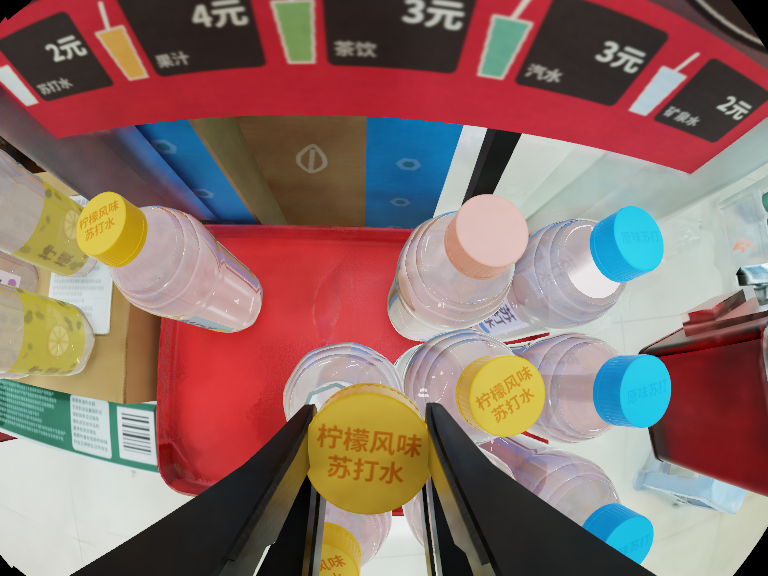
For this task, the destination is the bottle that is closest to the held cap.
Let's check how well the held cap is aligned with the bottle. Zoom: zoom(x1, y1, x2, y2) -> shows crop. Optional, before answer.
zoom(280, 270, 540, 530)
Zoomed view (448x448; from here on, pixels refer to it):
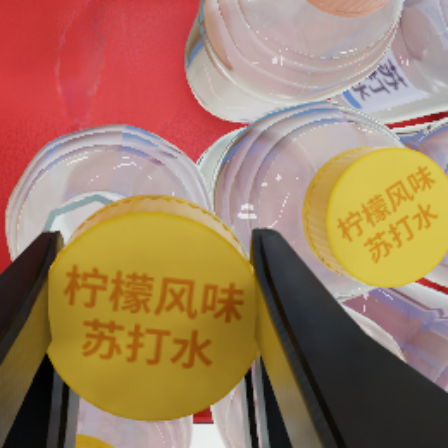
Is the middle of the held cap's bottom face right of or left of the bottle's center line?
Right
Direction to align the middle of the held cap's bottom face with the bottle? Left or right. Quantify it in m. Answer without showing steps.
Left, 0.0110 m
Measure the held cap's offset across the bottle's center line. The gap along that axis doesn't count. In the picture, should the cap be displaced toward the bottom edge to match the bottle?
No
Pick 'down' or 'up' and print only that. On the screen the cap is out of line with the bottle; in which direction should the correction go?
up
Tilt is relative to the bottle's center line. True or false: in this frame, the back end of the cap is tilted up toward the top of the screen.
False
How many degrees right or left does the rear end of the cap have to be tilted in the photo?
2° right.
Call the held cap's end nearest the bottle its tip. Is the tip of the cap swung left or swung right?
It's swung right.
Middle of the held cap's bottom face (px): (153, 290)
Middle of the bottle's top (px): (96, 257)
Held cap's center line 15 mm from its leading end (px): (151, 315)
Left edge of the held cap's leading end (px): (55, 288)
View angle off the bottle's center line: 9°
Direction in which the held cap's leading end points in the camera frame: [-0.02, 0.16, 0.99]
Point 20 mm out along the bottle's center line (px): (88, 273)
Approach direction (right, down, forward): [-0.05, 0.20, 0.98]
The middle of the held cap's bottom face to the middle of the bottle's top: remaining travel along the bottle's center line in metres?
Unclear when looking along the axis: about 0.0210 to 0.0350 m. A look from the side would settle it.
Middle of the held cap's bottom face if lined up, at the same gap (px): (83, 281)
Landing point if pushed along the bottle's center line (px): (151, 265)
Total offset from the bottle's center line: 0.0111 m
